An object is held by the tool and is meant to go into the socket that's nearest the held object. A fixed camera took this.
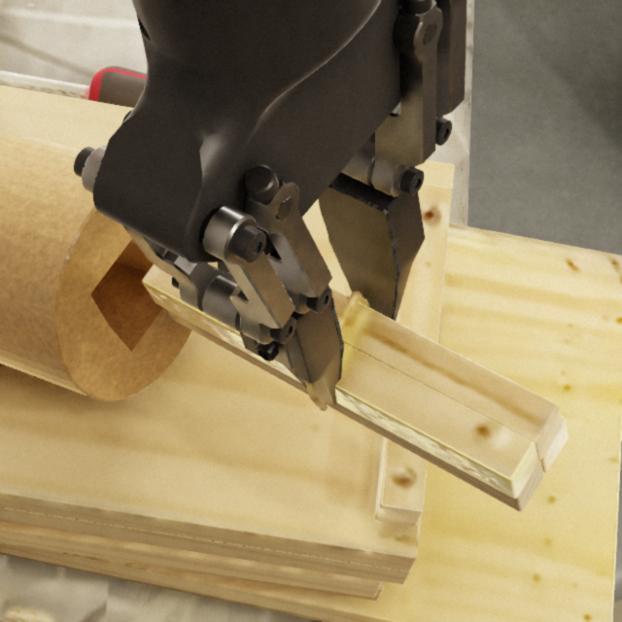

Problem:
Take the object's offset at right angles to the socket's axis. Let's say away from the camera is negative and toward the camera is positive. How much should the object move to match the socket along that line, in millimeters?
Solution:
+5 mm

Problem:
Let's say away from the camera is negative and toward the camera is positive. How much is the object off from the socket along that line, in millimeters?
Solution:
-5 mm

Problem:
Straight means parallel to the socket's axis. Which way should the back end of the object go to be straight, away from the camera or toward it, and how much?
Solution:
Toward the camera, 7.4 degrees.

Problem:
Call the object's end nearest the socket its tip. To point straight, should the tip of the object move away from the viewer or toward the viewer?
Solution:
away

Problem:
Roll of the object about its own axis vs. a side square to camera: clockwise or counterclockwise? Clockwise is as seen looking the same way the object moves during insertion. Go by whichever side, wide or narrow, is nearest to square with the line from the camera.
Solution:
Clockwise

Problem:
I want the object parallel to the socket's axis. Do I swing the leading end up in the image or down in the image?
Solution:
Down

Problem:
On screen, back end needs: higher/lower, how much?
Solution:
Higher, 9.7°

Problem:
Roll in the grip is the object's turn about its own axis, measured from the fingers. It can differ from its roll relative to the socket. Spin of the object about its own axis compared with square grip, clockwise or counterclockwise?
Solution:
Counterclockwise

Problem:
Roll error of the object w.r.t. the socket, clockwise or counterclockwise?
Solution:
Counterclockwise

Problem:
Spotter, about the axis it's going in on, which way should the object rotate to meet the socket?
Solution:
Clockwise

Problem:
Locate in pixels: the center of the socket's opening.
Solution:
(137,288)

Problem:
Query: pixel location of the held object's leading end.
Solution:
(180,265)

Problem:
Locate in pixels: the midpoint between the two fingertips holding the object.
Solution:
(354,365)

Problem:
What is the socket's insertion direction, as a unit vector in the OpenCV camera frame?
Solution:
[-0.82, -0.25, 0.52]

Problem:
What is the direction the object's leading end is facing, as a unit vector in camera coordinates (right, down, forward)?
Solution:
[-0.81, -0.43, 0.40]

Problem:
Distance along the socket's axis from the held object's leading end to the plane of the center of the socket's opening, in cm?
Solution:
0.8 cm

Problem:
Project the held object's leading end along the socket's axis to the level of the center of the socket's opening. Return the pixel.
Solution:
(159,258)

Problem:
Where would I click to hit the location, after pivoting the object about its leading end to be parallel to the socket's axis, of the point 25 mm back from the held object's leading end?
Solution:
(253,287)
